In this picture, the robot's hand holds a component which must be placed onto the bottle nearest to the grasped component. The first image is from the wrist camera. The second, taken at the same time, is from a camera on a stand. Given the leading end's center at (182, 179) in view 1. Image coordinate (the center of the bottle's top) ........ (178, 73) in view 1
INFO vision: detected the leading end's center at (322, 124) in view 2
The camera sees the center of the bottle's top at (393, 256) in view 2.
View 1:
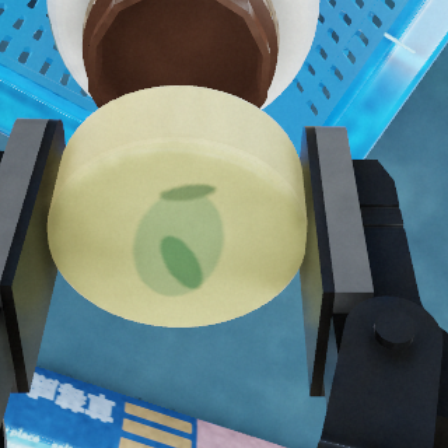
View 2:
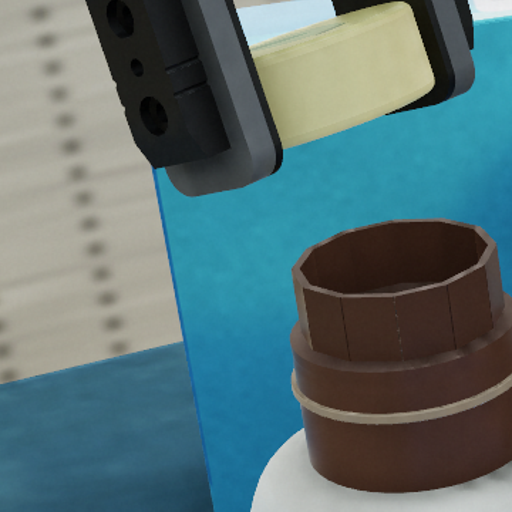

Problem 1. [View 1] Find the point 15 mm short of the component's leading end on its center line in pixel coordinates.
(178, 244)
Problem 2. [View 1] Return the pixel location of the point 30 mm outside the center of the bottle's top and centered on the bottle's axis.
(173, 137)
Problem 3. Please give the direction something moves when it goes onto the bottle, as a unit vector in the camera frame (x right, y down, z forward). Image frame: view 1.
[-0.07, -0.34, 0.94]
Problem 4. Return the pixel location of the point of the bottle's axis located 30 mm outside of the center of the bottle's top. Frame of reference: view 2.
(368, 84)
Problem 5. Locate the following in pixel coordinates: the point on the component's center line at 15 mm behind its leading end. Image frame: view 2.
(293, 38)
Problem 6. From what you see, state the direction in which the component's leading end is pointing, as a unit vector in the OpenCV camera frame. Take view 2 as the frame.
[0.32, 0.94, 0.11]
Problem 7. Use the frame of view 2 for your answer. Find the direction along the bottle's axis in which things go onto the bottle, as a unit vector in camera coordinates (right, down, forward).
[0.15, 0.93, 0.33]
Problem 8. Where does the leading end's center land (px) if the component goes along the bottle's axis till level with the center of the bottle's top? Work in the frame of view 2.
(341, 248)
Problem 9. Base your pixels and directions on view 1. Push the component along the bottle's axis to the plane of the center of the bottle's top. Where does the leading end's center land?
(185, 127)
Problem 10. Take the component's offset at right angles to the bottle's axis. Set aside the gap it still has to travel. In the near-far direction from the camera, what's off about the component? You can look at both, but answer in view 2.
It's too far from the camera.
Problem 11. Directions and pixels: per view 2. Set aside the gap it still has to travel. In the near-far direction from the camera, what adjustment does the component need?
Move it nearer the camera.
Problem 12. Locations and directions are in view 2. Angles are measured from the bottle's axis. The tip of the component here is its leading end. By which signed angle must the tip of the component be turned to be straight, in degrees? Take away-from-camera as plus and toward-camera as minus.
+12°
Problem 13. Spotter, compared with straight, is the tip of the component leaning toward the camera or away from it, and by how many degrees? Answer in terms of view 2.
Toward the camera, 12°
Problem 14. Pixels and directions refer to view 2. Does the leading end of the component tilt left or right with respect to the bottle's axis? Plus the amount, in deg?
right, 10 degrees
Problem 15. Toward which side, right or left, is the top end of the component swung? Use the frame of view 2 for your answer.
left
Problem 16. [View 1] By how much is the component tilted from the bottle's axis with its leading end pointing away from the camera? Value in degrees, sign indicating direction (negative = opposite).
-16
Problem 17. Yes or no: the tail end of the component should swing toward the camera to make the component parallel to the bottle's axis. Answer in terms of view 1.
yes
